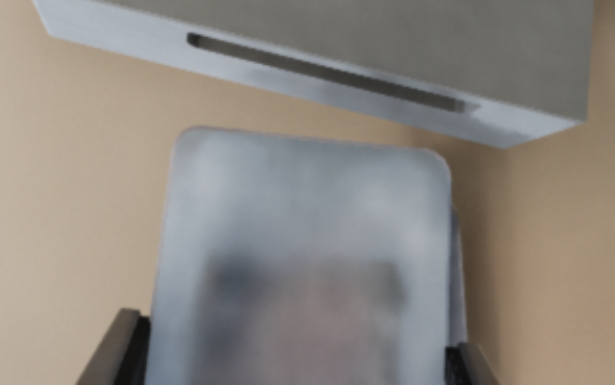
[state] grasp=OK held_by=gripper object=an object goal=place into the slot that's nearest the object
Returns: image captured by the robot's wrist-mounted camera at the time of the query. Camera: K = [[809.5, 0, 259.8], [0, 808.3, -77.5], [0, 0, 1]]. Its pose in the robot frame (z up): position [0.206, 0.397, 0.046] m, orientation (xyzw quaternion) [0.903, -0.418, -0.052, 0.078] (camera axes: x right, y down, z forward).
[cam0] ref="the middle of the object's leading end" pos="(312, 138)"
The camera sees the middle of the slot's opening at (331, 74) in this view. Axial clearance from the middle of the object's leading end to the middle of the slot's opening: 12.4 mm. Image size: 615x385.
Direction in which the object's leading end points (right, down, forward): [0.10, -0.94, 0.33]
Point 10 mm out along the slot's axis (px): (322, 119)
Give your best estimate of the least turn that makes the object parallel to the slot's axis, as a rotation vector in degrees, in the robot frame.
[-5, 2, -6]
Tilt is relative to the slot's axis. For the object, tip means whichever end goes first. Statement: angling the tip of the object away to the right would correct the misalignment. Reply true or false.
true
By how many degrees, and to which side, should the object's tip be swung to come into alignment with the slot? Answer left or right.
7 degrees, right
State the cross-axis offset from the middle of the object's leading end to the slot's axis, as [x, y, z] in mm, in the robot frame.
[5.7, 3.0, 9.4]
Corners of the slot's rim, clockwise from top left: (187, 31), (484, 105), (465, 115), (185, 45)
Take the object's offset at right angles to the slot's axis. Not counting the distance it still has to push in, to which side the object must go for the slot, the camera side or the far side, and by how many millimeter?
To the camera side, 11 mm.
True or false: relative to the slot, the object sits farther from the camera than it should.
True
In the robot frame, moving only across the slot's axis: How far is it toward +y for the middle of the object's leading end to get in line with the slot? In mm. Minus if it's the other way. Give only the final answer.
3
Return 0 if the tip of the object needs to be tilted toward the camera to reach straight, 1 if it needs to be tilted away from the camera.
1
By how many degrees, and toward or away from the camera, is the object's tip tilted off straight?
5 degrees, toward the camera.
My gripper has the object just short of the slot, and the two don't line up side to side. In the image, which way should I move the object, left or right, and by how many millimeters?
Right, 1 mm
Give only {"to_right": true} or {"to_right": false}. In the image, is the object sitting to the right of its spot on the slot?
{"to_right": false}
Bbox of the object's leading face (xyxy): [184, 123, 440, 151]
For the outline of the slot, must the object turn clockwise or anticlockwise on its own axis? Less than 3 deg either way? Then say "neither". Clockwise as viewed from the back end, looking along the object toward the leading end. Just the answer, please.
Clockwise
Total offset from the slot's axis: 11 mm
